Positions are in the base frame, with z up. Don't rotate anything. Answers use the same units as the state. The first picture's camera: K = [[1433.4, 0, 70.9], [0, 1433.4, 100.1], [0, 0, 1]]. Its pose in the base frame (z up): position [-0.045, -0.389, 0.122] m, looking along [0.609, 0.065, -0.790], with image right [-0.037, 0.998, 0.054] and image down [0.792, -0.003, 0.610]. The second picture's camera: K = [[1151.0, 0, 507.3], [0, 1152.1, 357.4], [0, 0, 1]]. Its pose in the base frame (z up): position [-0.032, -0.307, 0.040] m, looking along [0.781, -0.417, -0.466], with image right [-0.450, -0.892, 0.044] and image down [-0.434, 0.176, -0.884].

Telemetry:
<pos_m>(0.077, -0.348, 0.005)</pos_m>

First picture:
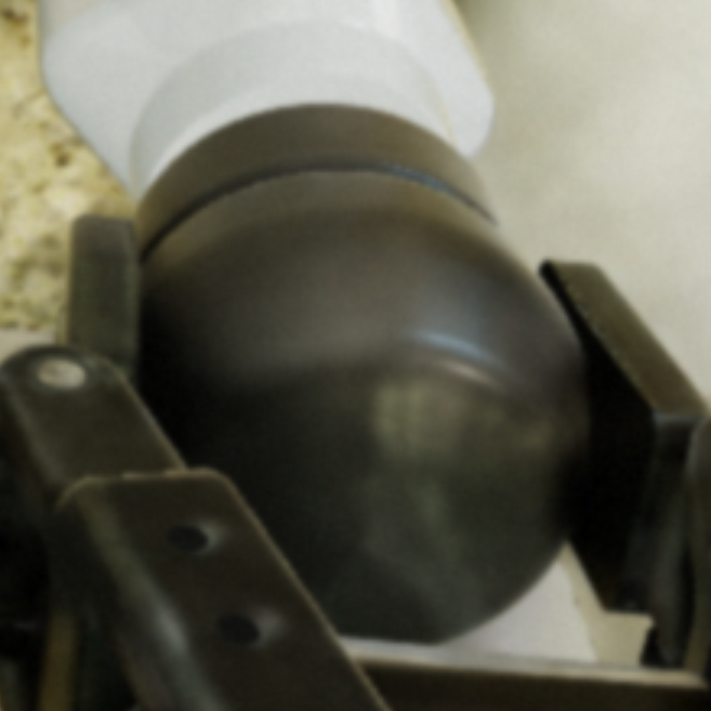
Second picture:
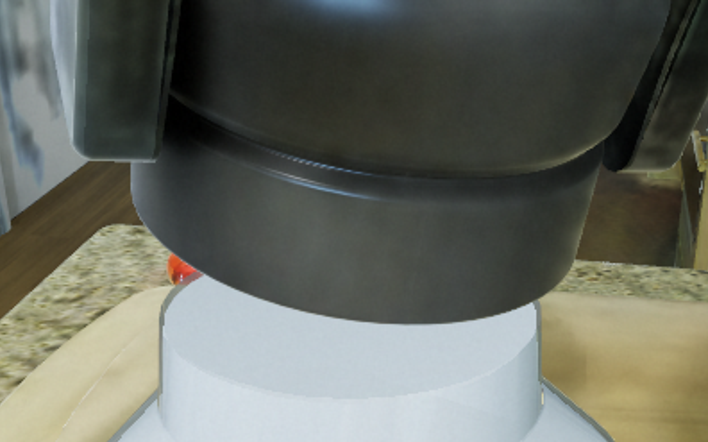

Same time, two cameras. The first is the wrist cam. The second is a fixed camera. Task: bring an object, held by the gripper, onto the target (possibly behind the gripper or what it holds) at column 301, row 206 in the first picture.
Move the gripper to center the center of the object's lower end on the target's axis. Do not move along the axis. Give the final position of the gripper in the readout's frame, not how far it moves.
(0.077, -0.347, 0.005)
